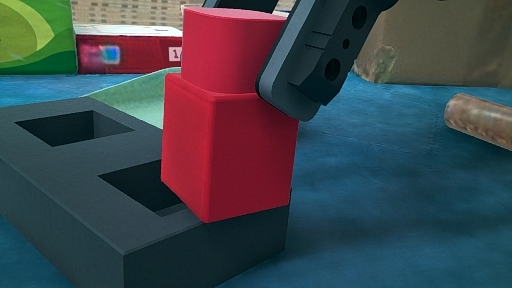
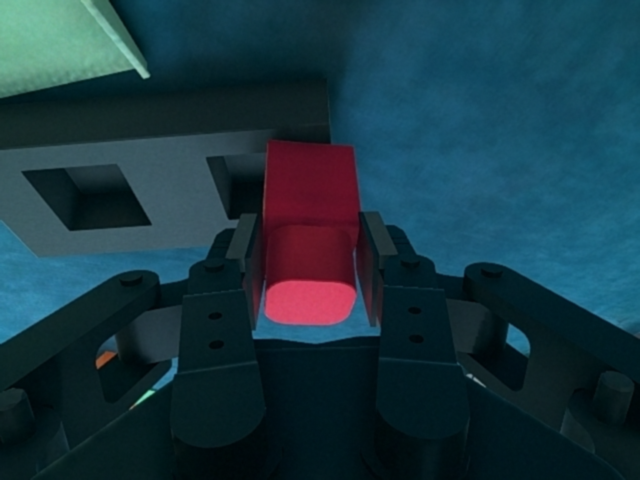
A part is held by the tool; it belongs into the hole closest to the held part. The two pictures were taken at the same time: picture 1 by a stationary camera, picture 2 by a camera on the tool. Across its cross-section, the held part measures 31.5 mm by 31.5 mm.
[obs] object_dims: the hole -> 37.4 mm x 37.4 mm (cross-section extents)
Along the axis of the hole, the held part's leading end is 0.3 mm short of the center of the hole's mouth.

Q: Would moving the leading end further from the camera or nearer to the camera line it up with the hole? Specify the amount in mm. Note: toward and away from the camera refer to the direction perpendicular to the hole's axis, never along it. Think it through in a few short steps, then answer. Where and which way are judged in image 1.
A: Image 1: leading end at [223, 192], hole at [174, 180]
Image 2: leading end at [306, 172], hole at [263, 187]
Let g be the gap along the axis, d the offset away from image 1's camera, and s the offset to the right in image 1
s ≈ 16.9 mm
In image 1 it looks -3.8 mm out along the axis: 0.91 g + 0.41 d - 0.02 s = -3.8
In image 2 it looks 16.0 mm across the axis (right is positive): -0.88 d + 0.48 s = 16.0
Solving: g = 0.2 mm, d = -9.0 mm
Final answer: further, 9.0 mm
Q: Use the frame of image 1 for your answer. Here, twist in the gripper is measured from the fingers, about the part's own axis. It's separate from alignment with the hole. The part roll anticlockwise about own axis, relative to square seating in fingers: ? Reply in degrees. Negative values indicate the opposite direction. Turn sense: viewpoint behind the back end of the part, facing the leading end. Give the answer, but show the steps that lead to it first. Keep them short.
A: Across its leading end, its midline runs from [180, 201] to [262, 185]
Square in the fingers, that would run from [183, 203] to [259, 183]
So it's rolled about 8° clockwise
Final answer: -8
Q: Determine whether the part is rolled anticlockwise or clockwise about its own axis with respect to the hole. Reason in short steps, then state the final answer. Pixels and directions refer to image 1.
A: Across its leading end, its midline runs from [180, 201] to [262, 185]
Matched to the hole, that would run from [186, 205] to [256, 181]
So it's rolled about 13° clockwise
Final answer: clockwise
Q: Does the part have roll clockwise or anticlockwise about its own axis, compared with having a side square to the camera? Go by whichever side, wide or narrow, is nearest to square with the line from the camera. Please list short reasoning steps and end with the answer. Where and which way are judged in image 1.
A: Across its leading end, its midline runs from [180, 201] to [262, 185]
Square to the camera, that would run from [176, 189] to [271, 196]
So it's rolled about 32° anticlockwise
Final answer: anticlockwise
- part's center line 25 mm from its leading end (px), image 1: [229, 120]
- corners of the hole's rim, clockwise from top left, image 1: [96, 175], [183, 153], [250, 185], [161, 217]
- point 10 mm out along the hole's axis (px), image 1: [174, 153]
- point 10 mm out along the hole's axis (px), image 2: [262, 206]
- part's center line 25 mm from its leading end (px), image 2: [307, 223]
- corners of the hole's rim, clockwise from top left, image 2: [205, 157], [305, 149], [314, 214], [228, 220]
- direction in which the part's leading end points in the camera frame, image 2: [-0.03, -0.80, 0.60]
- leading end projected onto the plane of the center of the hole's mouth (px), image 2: [306, 172]
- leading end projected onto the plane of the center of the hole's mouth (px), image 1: [223, 193]
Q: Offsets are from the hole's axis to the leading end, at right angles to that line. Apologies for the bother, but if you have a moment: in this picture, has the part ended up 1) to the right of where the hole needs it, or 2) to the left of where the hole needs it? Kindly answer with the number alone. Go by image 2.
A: 1
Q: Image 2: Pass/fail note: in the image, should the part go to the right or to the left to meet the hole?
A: To the left
